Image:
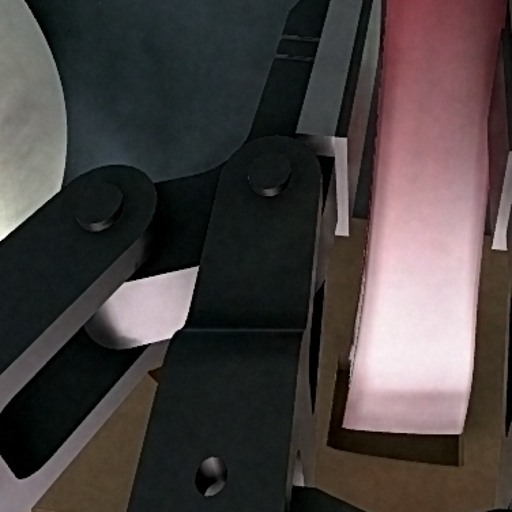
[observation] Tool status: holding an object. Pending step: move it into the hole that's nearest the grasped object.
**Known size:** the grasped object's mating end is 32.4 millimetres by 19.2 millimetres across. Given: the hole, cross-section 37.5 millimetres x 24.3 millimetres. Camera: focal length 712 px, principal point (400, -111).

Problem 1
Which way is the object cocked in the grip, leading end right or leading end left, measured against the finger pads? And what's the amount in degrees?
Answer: 0°
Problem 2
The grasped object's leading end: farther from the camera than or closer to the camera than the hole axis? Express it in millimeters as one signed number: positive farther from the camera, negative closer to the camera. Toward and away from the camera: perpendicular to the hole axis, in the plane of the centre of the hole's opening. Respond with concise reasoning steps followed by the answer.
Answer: Leading end at (402, 393), hole at (398, 407)
Gap along the axis ≈ 4.4 mm
Pushed straight in, it lands at (401, 400)
Its miss has a component of 7.8 px farther from the camera
Scale that way ≈ 3.99 px/mm
Offset = 7.8 / 3.99 = 2.0 mm
=> 2.0
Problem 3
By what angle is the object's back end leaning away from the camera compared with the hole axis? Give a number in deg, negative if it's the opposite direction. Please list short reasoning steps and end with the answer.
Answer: Leading end at (402, 393)
50 mm back along its center line: (411, 300)
If it were straight, that would be at (422, 299)
The difference has a component of 4.0 px closer to the camera
At about 4.15 px/mm, that's 4.0 / 4.15 = 1.0 mm
Its back end leans asin(1.0 / 50) = 1° that way, so its leading end points farther from the camera
=> -1
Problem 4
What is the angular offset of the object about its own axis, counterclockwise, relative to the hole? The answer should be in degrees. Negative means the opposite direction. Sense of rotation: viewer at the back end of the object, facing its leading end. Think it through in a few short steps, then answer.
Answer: Across its leading end, its midline runs from (345, 390) to (460, 396)
Matched to the hole, that would run from (345, 386) to (460, 399)
So it's rolled about 3° counterclockwise
=> 3
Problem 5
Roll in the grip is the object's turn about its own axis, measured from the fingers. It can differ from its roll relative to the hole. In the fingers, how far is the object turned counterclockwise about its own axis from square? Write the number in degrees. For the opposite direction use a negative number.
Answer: 3
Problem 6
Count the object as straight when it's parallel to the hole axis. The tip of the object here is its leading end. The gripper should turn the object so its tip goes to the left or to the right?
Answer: So the tip goes to the left.
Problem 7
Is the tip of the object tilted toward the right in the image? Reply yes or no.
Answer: yes
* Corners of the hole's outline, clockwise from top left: (338, 351), (464, 369), (463, 469), (324, 449)
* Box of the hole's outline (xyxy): [324, 351, 464, 469]
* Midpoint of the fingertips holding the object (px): (432, 37)
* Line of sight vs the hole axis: 22°
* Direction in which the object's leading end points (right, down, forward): [-0.04, 0.84, 0.55]
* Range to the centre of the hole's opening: 24.8 cm
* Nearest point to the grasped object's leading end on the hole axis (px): (399, 400)
